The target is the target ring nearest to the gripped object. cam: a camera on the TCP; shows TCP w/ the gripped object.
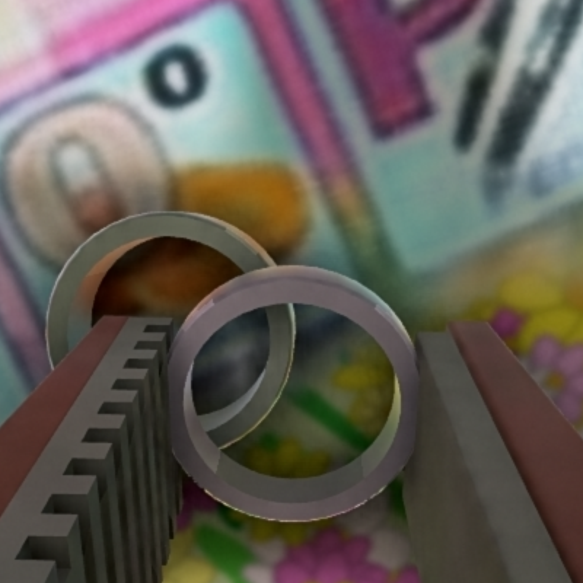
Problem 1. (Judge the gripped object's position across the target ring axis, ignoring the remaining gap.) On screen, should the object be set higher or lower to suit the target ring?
higher
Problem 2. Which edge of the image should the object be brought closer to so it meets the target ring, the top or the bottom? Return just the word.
top
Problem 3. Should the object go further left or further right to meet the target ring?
left
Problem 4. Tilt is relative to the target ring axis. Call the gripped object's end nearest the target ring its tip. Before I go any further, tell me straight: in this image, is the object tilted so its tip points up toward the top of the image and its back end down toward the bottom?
Yes
